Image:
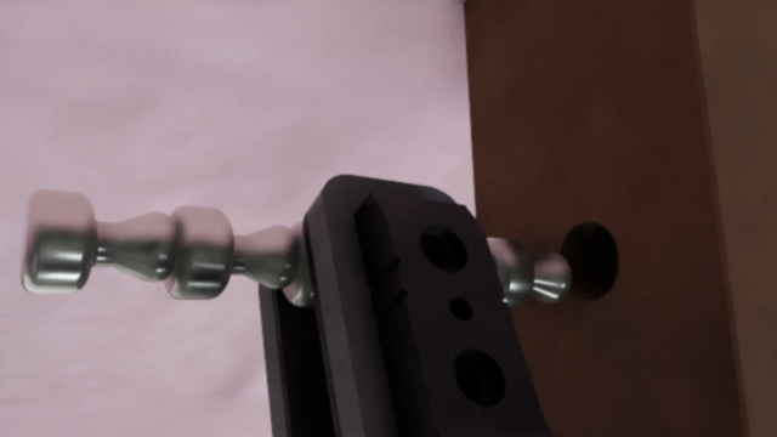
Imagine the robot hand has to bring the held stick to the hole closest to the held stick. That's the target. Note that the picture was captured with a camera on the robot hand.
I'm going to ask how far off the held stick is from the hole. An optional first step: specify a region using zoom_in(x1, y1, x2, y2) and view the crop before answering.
zoom_in(470, 180, 700, 410)
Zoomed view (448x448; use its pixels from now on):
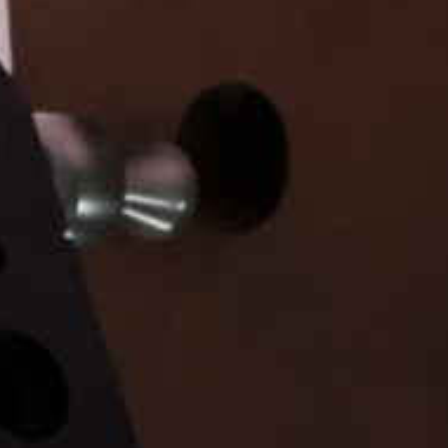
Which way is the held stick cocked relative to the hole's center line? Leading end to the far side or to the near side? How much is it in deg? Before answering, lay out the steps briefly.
If it were straight, the held stick would be seen about 48° from end-on
It's seen about 46° from end-on
Its back end leans 48 - 46 = 2° to the near side, so its leading end points to the far side
Answer: 2° to the far side
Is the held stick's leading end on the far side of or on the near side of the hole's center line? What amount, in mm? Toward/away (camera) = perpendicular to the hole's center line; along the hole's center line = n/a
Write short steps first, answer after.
Leading end at (170, 190), hole at (228, 159)
Gap along the axis ≈ 4.9 mm
Pushed straight in, it lands at (212, 192)
Its miss has a component of 15.0 px to the far side
Scale that way ≈ 8.07 px/mm
Offset = 15.0 / 8.07 = 1.9 mm
Answer: 1.9 mm to the far side
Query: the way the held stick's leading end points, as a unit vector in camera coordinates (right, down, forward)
[0.86, 0.08, 0.50]
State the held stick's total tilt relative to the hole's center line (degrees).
2
